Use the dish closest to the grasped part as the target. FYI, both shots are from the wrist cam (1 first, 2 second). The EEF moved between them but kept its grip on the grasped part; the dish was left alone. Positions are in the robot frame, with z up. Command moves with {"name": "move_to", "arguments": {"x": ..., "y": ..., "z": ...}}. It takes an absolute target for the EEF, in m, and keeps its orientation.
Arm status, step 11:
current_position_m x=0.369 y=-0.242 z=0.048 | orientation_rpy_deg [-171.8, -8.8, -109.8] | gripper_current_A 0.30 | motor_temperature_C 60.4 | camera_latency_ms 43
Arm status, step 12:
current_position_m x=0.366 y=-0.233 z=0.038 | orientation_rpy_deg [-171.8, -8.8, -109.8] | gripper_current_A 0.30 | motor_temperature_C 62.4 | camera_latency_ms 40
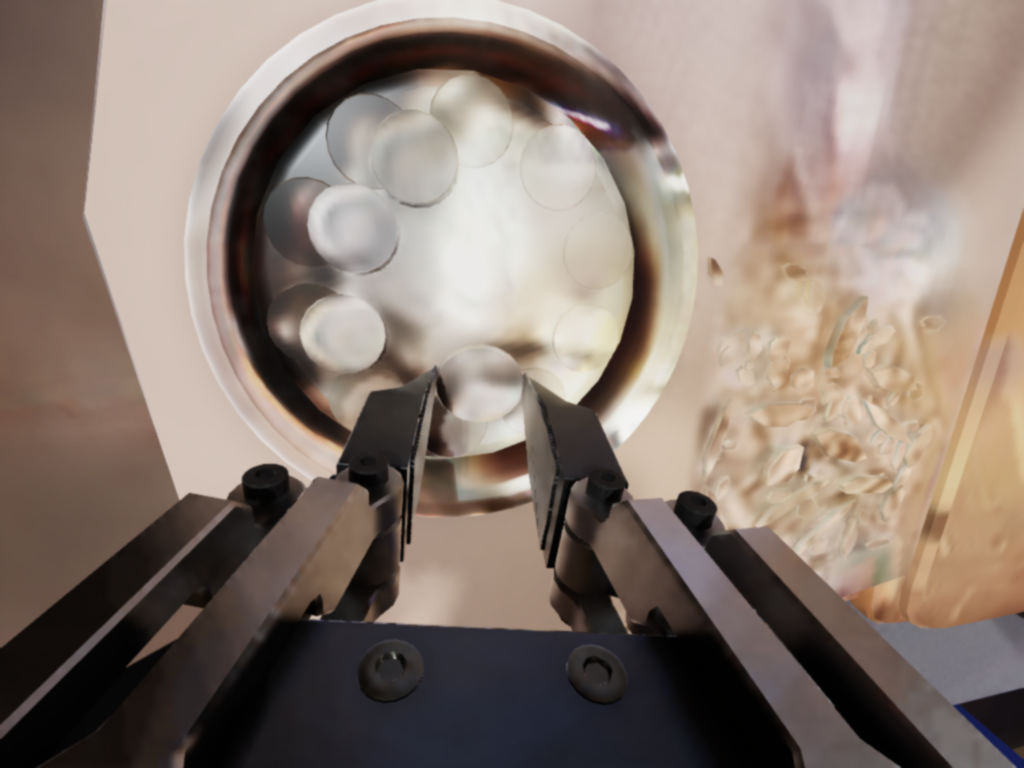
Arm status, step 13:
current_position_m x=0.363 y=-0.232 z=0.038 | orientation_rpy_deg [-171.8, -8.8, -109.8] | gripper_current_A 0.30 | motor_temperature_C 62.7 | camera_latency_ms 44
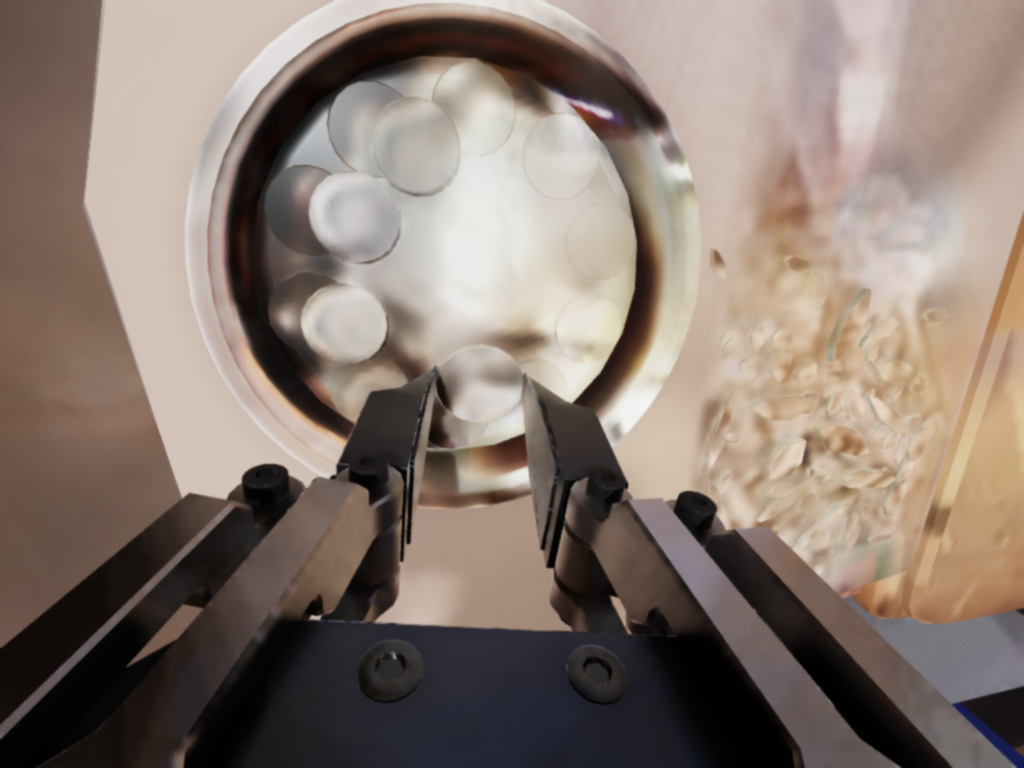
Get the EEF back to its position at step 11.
{"name": "move_to", "arguments": {"x": 0.369, "y": -0.242, "z": 0.048}}

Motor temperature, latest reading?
62.7 C
